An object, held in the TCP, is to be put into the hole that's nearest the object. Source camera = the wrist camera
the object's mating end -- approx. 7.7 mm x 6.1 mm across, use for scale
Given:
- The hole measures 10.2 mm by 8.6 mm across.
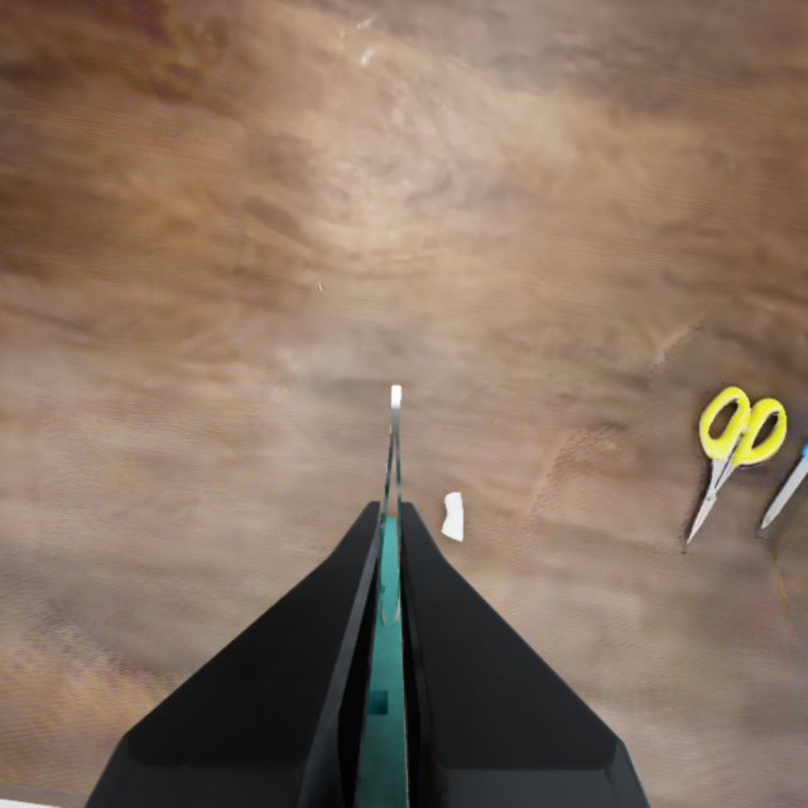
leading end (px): (388, 623)
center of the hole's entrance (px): (372, 702)
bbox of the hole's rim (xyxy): [356, 690, 388, 715]
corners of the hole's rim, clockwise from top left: (358, 690), (388, 690), (388, 714), (356, 715)
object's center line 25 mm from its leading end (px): (390, 564)
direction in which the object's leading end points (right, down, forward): [-0.04, 0.91, 0.41]
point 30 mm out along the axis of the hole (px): (375, 625)
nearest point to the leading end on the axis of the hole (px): (375, 627)
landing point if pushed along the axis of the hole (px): (385, 697)
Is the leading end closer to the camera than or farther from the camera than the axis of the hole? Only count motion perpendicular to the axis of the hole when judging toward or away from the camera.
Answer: farther
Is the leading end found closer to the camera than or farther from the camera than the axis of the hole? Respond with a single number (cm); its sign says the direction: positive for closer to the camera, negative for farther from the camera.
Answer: -0.2
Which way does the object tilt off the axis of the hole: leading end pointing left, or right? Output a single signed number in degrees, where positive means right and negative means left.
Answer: 0.8
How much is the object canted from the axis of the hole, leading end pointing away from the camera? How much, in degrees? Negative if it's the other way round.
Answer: 11.3
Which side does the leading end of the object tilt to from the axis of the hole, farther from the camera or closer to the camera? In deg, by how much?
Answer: 11.3° farther
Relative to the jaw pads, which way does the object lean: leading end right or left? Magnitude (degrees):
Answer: 1.1° left
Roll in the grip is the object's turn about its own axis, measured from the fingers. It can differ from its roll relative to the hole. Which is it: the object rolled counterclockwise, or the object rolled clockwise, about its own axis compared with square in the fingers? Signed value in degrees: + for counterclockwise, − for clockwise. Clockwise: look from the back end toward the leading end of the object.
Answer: 1.3
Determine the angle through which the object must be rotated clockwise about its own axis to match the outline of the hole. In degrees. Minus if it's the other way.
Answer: -0.3
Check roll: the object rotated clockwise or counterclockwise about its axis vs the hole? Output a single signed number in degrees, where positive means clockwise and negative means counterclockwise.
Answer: 0.3
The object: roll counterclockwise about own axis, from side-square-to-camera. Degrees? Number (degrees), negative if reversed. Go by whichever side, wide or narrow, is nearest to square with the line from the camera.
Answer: 0.9
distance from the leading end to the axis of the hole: 0.5 cm
